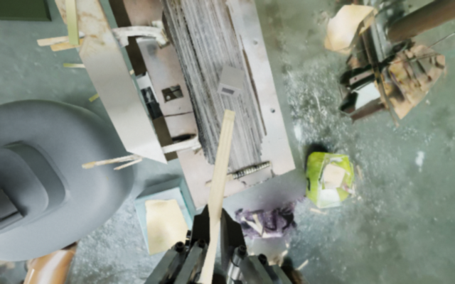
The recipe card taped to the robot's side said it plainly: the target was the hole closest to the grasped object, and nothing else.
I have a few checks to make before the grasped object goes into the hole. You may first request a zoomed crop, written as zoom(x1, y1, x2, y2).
zoom(180, 60, 280, 160)
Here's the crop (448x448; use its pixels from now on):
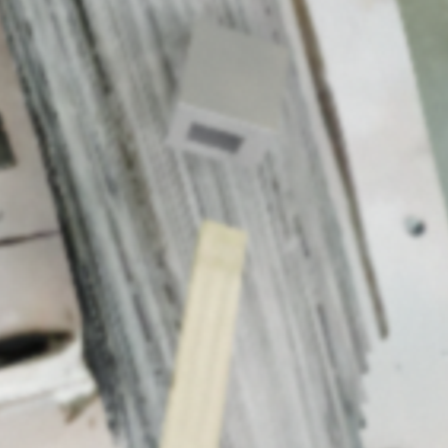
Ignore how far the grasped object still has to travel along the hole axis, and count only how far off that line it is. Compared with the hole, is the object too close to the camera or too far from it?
Too close
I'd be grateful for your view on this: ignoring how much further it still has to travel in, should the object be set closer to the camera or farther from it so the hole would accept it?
farther
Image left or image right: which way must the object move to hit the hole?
Image left
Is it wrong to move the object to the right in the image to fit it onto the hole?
Yes
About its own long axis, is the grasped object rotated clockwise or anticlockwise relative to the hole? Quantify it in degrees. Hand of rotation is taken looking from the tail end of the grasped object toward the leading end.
Unclear from this view: probably between 20° clockwise and 8° anticlockwise. I'd look again from closer, or from another side.
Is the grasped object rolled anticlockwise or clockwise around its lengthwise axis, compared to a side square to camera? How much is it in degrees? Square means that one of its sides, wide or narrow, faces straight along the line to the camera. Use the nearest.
Hard to tell from this view: probably between 31° clockwise and 3° clockwise. I'd look again from closer, or from another side.
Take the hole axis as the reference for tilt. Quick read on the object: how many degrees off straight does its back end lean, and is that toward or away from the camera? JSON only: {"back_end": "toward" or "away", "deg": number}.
{"back_end": "toward", "deg": 12}
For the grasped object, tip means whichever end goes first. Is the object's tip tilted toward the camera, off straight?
No.
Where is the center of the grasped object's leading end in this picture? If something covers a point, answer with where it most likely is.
(222, 231)
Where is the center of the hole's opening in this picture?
(214, 138)
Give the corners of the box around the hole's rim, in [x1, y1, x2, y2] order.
[184, 121, 245, 154]
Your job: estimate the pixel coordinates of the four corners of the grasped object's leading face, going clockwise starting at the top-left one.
(202, 218), (247, 231), (242, 243), (198, 231)
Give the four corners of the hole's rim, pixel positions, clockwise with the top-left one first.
(191, 121), (245, 137), (237, 154), (184, 139)
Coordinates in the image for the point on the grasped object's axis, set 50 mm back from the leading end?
(200, 365)
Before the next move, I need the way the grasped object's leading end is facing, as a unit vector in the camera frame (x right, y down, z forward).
[0.13, -0.85, 0.51]
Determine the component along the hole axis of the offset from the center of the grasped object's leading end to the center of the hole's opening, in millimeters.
36 mm
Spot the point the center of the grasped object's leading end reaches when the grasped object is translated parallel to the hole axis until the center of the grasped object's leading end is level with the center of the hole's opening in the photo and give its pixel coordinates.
(238, 136)
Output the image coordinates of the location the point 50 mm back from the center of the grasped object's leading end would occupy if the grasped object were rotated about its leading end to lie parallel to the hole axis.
(198, 380)
